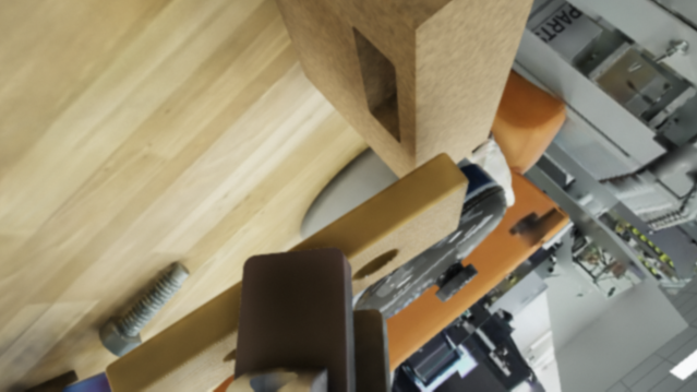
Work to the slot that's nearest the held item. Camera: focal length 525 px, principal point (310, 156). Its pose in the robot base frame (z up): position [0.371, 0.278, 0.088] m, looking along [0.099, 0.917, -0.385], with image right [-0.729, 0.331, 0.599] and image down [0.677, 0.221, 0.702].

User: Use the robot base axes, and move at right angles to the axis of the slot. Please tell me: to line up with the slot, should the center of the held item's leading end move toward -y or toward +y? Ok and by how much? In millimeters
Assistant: -y, 10 mm
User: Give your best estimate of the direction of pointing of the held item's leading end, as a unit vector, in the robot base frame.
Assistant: [-0.97, 0.21, 0.11]
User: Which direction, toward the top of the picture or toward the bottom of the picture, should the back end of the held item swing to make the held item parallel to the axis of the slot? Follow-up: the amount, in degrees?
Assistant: down, 7 deg
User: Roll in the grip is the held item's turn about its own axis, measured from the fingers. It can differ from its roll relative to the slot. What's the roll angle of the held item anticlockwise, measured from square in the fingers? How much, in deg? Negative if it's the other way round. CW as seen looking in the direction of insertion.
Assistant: -12
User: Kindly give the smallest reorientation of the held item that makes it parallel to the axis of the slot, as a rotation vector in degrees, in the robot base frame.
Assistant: [-1, -6, 1]
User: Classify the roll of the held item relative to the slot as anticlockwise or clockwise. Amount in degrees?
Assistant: anticlockwise, 2 deg
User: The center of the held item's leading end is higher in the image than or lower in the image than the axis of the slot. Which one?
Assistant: lower
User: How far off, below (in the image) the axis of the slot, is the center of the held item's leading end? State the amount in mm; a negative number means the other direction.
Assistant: 31
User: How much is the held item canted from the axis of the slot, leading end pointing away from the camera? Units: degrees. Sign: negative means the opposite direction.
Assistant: -1
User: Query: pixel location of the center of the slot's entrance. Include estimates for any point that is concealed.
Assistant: (379, 92)
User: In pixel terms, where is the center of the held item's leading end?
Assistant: (453, 193)
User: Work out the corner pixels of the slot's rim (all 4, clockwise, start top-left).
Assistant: (351, 24), (395, 65), (400, 144), (368, 111)
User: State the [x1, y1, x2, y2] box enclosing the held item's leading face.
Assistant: [439, 148, 471, 228]
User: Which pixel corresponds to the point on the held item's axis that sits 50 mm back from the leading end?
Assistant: (284, 302)
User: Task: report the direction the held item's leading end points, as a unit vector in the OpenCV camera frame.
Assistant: [0.85, -0.53, 0.05]
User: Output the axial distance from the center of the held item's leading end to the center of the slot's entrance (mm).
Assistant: 2 mm
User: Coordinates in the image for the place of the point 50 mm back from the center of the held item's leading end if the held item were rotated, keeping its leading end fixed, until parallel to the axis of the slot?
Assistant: (297, 322)
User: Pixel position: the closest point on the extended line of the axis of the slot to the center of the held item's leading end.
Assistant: (374, 97)
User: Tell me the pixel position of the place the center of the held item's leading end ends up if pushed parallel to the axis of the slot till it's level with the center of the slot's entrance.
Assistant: (458, 188)
